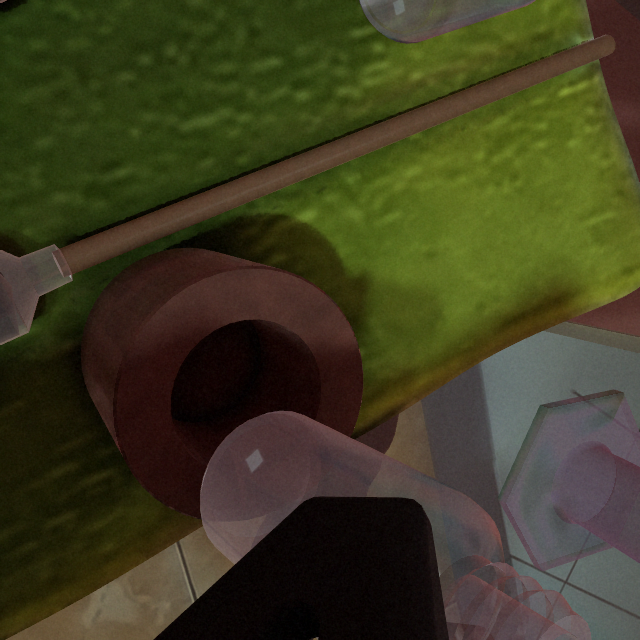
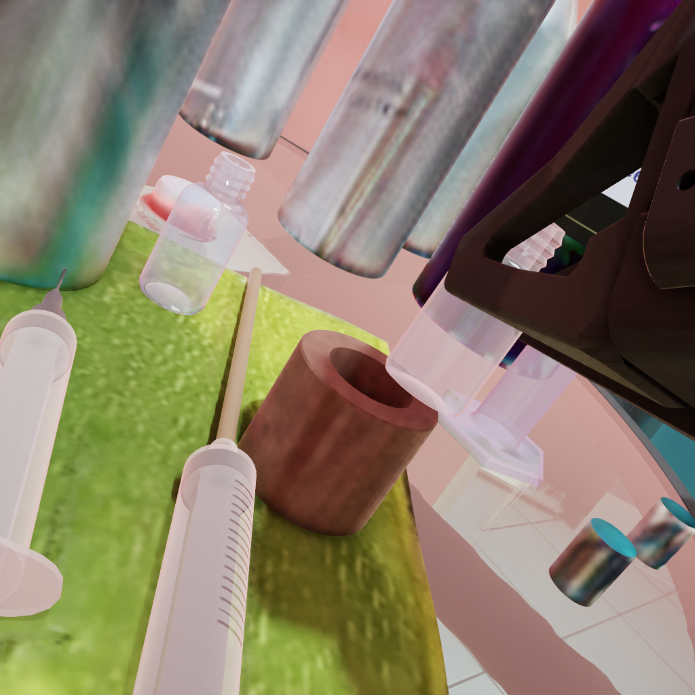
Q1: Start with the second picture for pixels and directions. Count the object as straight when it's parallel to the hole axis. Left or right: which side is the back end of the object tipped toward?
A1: Right
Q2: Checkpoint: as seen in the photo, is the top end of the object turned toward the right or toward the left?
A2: right
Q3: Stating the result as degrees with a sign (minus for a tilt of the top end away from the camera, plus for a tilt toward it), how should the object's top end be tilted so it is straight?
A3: +10.8°
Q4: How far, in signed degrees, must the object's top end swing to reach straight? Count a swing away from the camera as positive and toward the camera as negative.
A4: -10.8°
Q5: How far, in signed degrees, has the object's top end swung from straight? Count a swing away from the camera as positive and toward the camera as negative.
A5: +10.8°
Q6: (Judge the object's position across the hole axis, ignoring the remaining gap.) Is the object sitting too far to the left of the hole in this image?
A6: No
